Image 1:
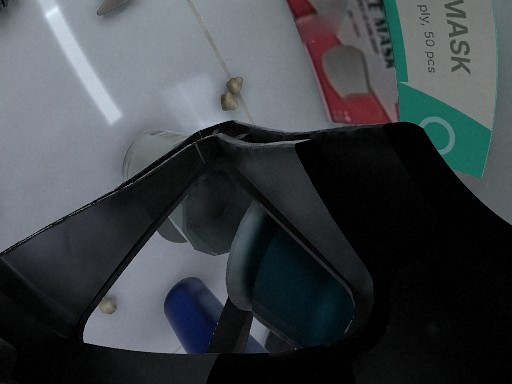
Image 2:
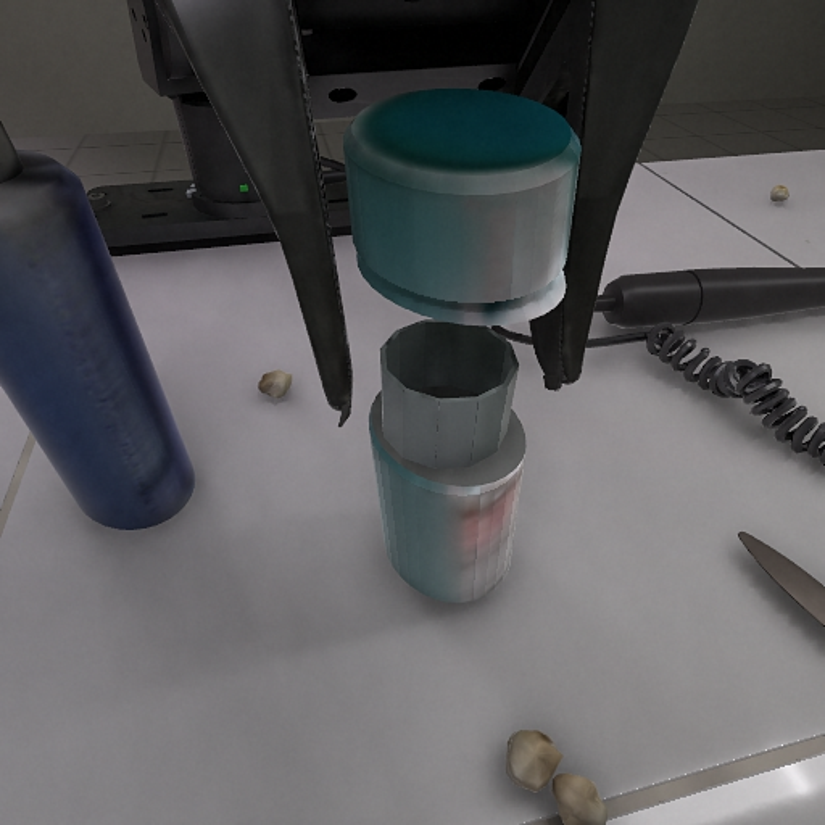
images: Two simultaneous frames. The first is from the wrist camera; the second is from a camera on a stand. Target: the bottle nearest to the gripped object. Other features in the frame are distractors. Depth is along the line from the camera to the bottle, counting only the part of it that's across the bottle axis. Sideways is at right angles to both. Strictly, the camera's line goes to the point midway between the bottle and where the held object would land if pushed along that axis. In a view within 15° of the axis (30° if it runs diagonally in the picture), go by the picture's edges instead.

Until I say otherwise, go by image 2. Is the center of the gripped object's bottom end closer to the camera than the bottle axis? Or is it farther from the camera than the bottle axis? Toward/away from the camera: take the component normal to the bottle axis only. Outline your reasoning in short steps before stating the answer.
Image 2: leading end at (458, 262), bottle at (448, 356)
Image 1: leading end at (290, 237), bottle at (227, 212)
Let g be the gap along the axis, d the offset away from image 2's camera, and s the offset to the right in image 2
s ≈ 0.6 mm
In image 2 it looks 17.7 mm out along the axis: 0.8 g + 0.6 d = 17.7
In image 1 it looks 16.2 mm out along the axis: 0.62 g - 0.46 d - 0.64 s = 16.2
Solving: g = 24.4 mm, d = -3.1 mm
=> closer
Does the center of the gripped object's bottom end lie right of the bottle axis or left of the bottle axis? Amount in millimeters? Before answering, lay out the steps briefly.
Leading end at (458, 262), bottle at (448, 356)
Gap along the axis ≈ 24.6 mm
Pushed straight on, it lands at (450, 365)
Its miss has a component of 2.7 px right
Scale that way ≈ 4.56 px/mm
Offset = 2.7 / 4.56 = 0.6 mm
=> 0.6 mm right
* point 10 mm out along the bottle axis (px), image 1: (245, 224)
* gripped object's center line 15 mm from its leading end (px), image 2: (464, 180)
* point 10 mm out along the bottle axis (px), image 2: (451, 318)
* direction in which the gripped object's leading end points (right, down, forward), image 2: [-0.01, 0.73, 0.69]
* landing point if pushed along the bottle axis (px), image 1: (235, 206)
